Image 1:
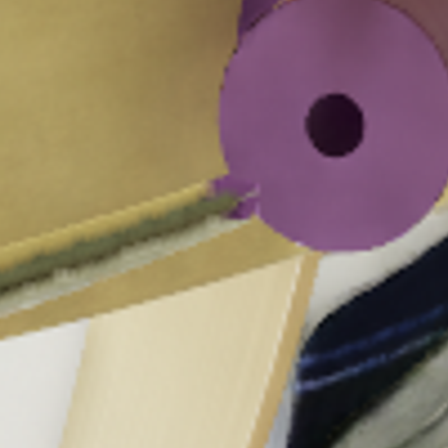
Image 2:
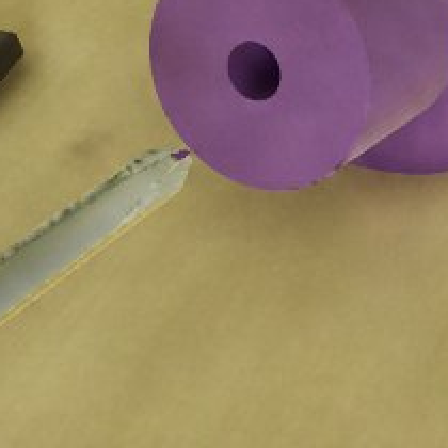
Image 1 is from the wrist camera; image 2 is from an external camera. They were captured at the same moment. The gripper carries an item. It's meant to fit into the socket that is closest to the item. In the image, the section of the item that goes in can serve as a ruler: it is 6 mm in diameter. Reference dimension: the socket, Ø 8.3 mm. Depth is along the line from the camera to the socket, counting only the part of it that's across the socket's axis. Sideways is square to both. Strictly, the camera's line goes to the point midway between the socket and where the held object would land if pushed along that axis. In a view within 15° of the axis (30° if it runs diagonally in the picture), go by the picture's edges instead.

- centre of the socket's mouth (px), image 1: (335, 125)
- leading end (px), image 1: (252, 192)
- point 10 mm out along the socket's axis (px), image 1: (314, 151)
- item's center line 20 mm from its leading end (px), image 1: (161, 227)
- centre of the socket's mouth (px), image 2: (253, 71)
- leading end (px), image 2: (185, 154)
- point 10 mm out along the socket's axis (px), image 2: (210, 92)
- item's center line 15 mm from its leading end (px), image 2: (94, 220)
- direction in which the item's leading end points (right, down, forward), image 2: [0.49, -0.43, 0.76]
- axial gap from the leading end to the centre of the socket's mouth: 19.5 mm
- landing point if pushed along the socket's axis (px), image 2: (271, 108)
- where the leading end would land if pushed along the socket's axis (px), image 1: (299, 139)

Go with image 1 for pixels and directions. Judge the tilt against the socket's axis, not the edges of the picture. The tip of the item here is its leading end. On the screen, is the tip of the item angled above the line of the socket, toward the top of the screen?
No

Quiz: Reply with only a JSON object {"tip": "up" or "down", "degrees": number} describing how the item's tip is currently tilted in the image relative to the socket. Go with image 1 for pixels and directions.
{"tip": "down", "degrees": 4.6}

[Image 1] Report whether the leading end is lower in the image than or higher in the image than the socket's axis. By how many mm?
3.4 mm lower

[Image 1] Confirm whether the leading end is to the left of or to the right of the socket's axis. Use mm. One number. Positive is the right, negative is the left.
-4.2
